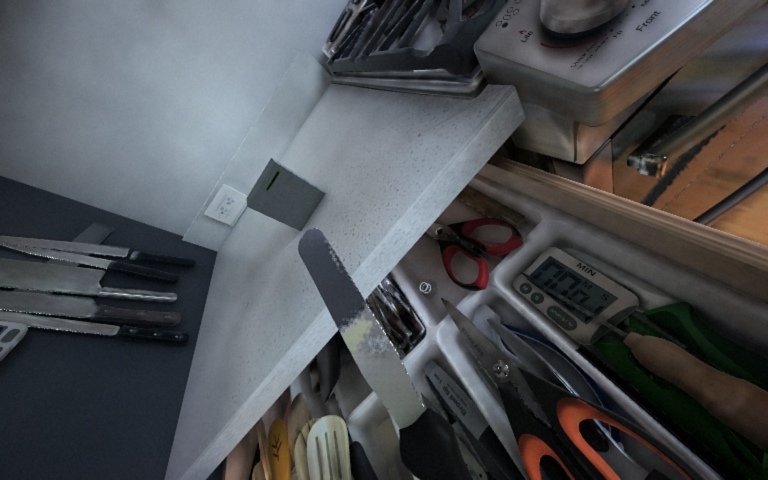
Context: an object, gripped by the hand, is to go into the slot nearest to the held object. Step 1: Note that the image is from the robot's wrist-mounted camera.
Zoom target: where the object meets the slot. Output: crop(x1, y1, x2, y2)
crop(200, 150, 410, 360)
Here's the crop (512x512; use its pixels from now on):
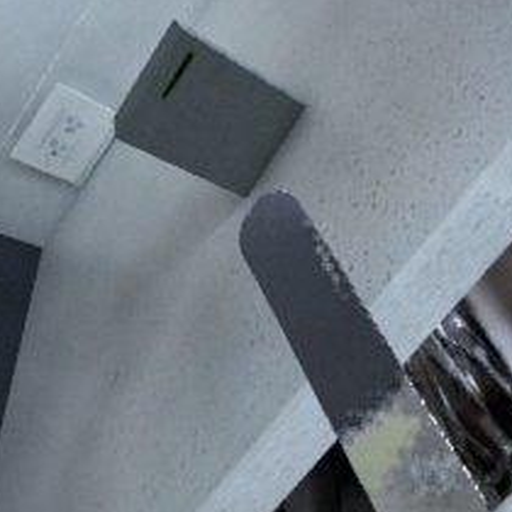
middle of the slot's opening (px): (177, 75)
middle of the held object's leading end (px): (255, 204)
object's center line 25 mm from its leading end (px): (288, 260)
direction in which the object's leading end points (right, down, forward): [-0.56, -0.73, 0.40]
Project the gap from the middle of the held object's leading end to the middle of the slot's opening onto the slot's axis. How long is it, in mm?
Can't tell exactly from nearly end-on: roughly 145 to 183 mm. A side view would help.
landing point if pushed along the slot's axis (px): (185, 81)
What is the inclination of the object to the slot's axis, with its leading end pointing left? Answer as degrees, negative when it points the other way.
8
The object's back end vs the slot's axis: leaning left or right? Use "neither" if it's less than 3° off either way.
right
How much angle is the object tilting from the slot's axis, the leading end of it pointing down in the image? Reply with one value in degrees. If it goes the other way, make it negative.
-26
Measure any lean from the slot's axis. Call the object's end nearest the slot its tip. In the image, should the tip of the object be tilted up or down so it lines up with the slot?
down
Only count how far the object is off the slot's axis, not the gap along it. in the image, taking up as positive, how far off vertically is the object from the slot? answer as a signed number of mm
-4.0 mm
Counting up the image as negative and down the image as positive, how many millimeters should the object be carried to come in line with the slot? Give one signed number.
-4.0 mm
